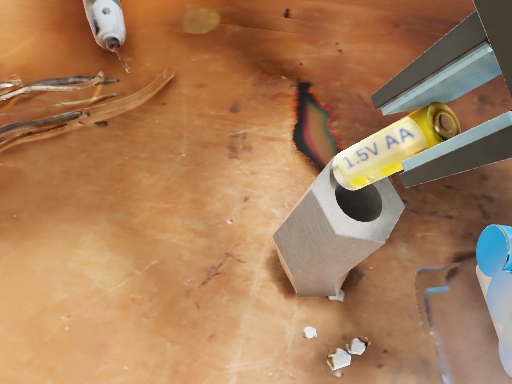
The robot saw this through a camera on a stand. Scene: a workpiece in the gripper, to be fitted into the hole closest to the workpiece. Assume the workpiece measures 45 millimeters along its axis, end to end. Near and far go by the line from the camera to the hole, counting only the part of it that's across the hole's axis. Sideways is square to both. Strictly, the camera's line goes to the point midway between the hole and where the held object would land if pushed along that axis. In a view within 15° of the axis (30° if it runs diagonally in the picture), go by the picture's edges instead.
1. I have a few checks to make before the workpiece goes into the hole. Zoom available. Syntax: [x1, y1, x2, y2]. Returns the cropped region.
[280, 30, 480, 230]
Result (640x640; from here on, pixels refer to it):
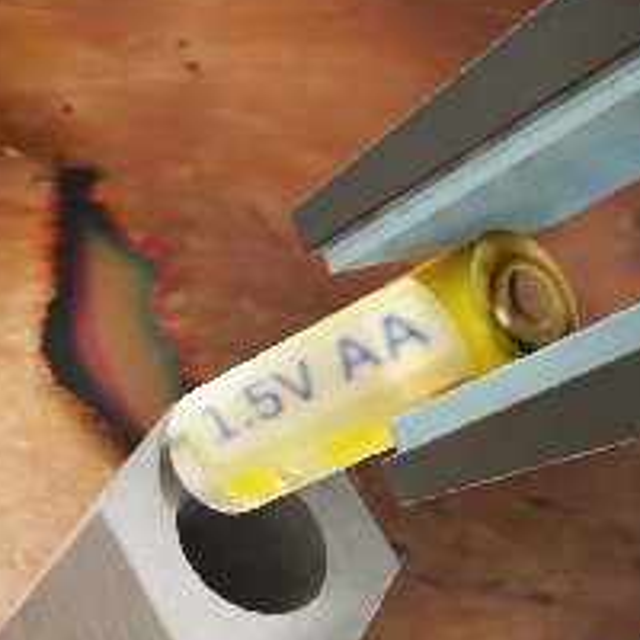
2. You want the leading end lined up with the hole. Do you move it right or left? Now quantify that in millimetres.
right, 9.3 mm
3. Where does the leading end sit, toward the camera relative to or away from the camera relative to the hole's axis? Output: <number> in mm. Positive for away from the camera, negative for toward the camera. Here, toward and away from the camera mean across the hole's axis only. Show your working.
Leading end at (218, 452), hole at (255, 536)
Gap along the axis ≈ 4.4 mm
Pushed straight in, it lands at (201, 471)
Its miss has a component of 11.4 px away from the camera
Scale that way ≈ 7.18 px/mm
Offset = 11.4 / 7.18 = 1.6 mm
Final answer: 1.6
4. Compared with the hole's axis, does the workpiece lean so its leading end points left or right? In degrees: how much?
left, 15°
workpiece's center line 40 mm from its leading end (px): (491, 316)
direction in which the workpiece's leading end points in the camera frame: [-0.49, 0.28, 0.82]
